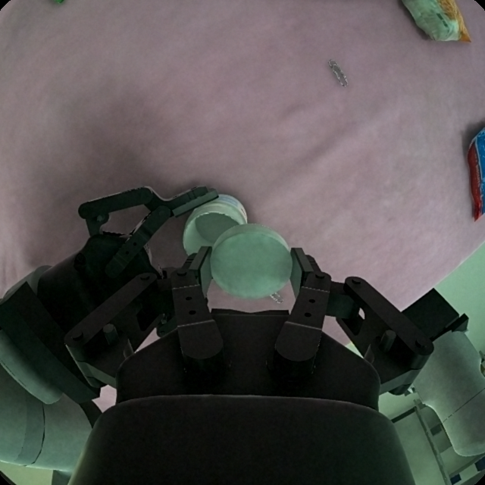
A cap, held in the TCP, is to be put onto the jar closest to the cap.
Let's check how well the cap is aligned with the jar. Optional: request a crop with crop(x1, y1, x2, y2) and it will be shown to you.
crop(160, 120, 400, 360)
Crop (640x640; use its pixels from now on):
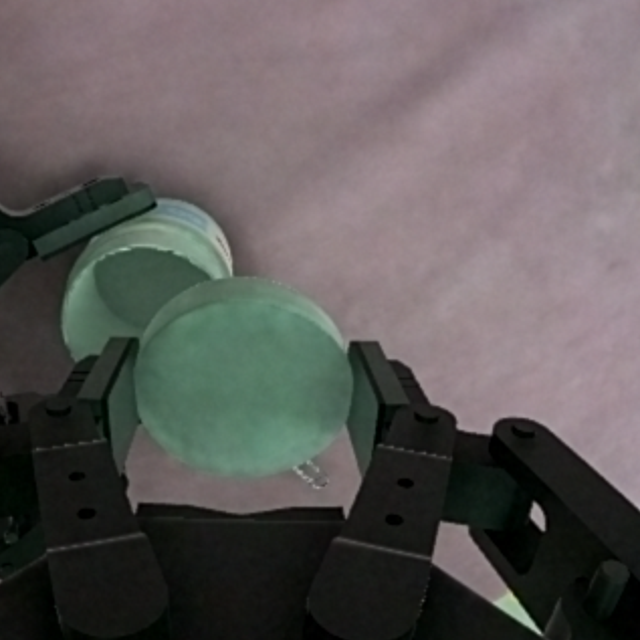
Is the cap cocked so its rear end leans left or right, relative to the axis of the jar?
left
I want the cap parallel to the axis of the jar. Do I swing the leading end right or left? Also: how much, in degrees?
left, 3 degrees
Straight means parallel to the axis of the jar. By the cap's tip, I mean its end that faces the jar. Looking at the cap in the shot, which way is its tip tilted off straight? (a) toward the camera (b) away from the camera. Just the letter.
a
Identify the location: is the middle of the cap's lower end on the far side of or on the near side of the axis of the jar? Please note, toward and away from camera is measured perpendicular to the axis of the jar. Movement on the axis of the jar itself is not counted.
far side
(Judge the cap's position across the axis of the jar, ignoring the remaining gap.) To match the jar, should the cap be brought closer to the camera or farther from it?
Closer
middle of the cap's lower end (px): (242, 368)
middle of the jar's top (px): (143, 324)
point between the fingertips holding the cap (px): (243, 379)
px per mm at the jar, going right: 3.7
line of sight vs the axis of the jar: 25 degrees
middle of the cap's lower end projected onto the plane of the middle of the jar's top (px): (241, 355)
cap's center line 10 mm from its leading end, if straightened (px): (244, 388)
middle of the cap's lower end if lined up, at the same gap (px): (140, 337)
